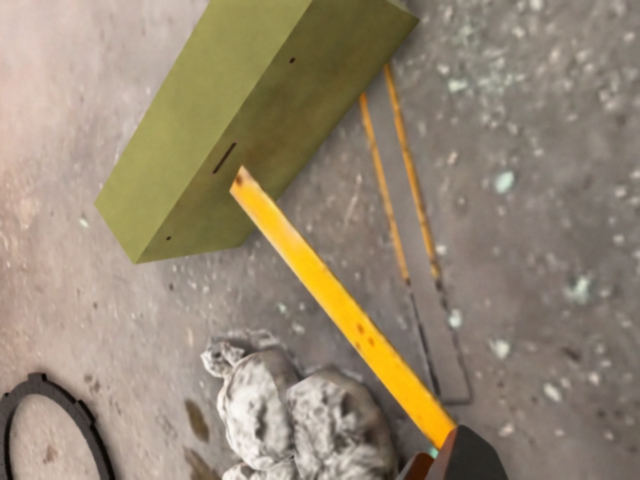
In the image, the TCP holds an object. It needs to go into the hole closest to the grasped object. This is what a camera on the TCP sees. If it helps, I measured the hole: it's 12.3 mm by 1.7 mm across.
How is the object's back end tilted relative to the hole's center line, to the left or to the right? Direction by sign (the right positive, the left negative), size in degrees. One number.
2

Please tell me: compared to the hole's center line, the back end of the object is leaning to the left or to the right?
right

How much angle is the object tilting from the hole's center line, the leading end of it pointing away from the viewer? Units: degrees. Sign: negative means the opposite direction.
-1

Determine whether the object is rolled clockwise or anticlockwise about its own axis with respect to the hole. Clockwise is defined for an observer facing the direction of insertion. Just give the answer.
anticlockwise

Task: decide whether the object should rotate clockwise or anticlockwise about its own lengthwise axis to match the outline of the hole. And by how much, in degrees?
clockwise, 14°

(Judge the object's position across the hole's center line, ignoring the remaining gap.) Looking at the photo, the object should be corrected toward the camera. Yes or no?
Yes
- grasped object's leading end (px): (236, 177)
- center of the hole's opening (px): (224, 158)
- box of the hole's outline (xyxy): [212, 142, 236, 173]
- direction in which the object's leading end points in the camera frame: [-0.62, -0.73, 0.28]
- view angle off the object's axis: 64°
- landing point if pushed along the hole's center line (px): (227, 166)
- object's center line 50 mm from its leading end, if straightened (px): (338, 310)
